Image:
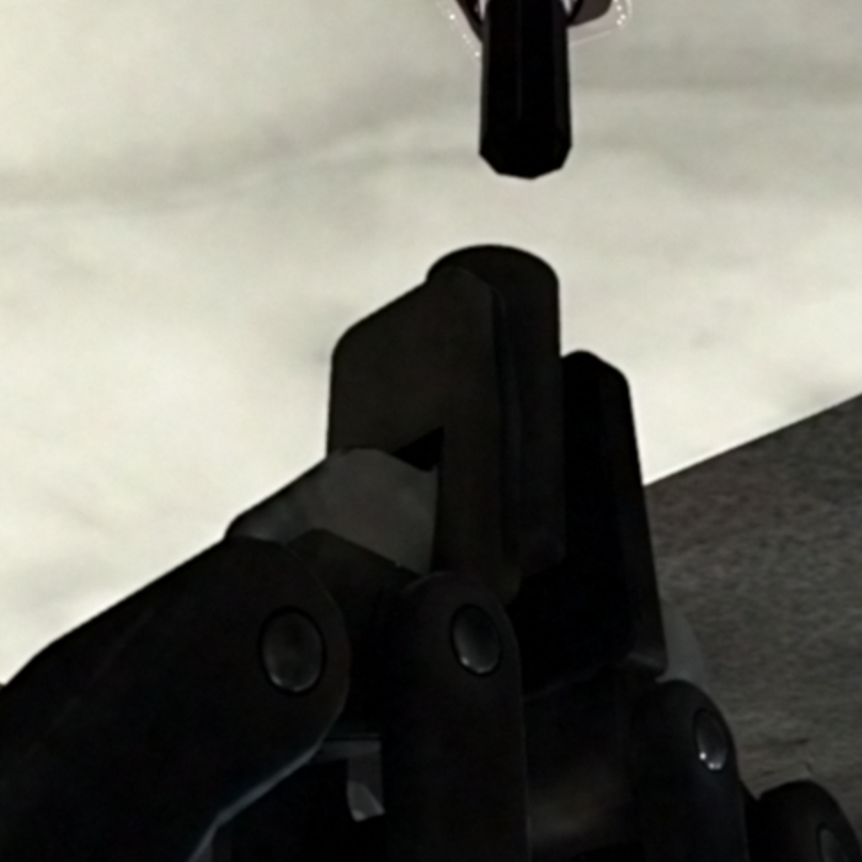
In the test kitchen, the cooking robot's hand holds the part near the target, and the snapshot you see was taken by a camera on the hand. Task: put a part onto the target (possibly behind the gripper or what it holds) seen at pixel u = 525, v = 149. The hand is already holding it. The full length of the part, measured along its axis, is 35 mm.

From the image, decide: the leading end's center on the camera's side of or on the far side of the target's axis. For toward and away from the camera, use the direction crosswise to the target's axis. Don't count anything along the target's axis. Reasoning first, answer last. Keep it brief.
Leading end at (492, 283), target at (525, 149)
Gap along the axis ≈ 20.9 mm
Pushed straight on, it lands at (494, 159)
Its miss has a component of 9.7 px away from the camera
Scale that way ≈ 4.97 px/mm
Offset = 9.7 / 4.97 = 2.0 mm
Answer: far side
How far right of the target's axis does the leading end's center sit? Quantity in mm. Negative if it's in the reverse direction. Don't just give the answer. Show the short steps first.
Leading end at (492, 283), target at (525, 149)
Gap along the axis ≈ 20.9 mm
Pushed straight on, it lands at (494, 159)
Its miss has a component of 30.8 px left
Scale that way ≈ 7.39 px/mm
Offset = 30.8 / 7.39 = 4.2 mm
Answer: -4.2
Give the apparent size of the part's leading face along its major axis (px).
135
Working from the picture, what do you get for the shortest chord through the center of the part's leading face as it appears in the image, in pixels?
79
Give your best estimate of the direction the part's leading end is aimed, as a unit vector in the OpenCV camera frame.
[0.07, -0.75, 0.66]
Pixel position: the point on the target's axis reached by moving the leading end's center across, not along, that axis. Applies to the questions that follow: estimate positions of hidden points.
(525, 275)
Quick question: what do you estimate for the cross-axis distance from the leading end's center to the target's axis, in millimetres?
4.6
